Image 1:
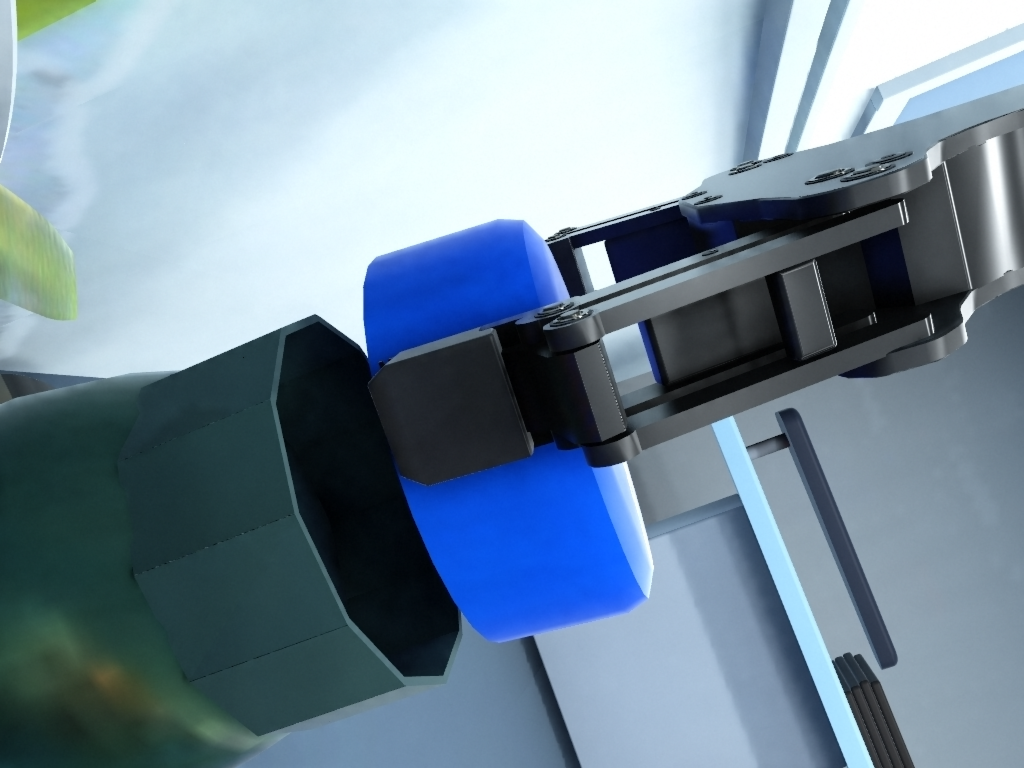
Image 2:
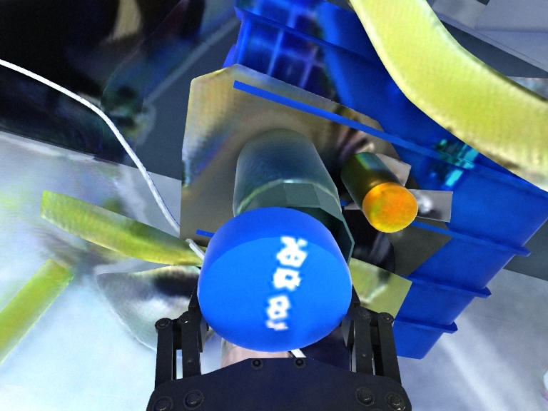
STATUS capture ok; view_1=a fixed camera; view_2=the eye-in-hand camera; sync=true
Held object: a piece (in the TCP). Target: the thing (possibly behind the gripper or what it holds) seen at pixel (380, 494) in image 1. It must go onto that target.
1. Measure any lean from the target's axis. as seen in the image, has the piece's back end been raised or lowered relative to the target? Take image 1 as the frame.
it's been lowered.
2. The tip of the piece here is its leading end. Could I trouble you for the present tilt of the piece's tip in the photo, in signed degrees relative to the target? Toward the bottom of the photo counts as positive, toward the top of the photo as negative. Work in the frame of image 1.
-4°
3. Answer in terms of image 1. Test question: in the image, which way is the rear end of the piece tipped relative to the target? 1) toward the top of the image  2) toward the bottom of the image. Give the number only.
2
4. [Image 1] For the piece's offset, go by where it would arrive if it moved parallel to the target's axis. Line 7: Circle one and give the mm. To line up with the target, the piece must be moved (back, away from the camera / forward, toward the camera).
Forward, toward the camera, 14 mm
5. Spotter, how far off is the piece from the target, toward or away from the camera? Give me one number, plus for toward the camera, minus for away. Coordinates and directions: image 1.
-14 mm
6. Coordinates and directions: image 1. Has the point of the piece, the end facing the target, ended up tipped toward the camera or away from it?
Toward the camera
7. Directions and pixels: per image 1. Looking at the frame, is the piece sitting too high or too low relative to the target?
Too high
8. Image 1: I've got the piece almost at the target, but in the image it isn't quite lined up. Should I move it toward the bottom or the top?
bottom
